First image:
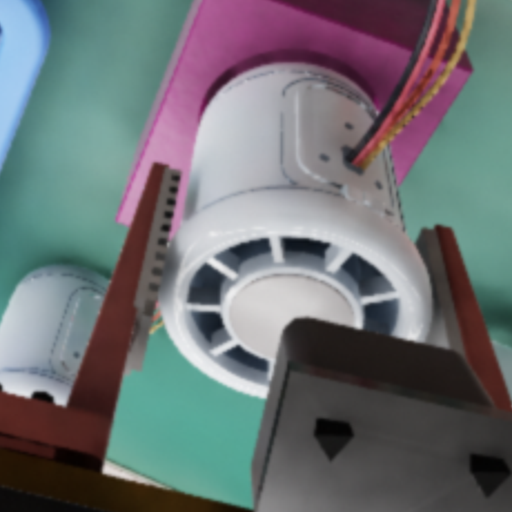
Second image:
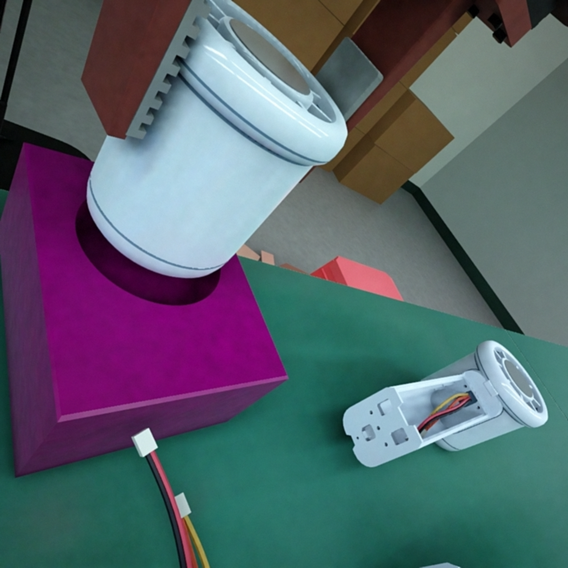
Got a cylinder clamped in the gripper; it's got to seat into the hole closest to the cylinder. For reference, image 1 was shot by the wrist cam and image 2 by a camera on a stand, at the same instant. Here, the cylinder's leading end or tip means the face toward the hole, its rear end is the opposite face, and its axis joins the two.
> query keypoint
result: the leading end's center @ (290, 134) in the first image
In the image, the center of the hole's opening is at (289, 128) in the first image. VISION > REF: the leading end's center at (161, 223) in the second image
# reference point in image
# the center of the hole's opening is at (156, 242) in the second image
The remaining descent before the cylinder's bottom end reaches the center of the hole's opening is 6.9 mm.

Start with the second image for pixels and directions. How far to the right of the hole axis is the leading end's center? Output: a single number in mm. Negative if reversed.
-2.1
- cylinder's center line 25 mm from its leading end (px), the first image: (290, 194)
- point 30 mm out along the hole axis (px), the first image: (288, 197)
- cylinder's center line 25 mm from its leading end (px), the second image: (197, 170)
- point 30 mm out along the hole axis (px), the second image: (198, 181)
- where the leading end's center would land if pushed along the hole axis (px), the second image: (153, 236)
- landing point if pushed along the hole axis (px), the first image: (290, 120)
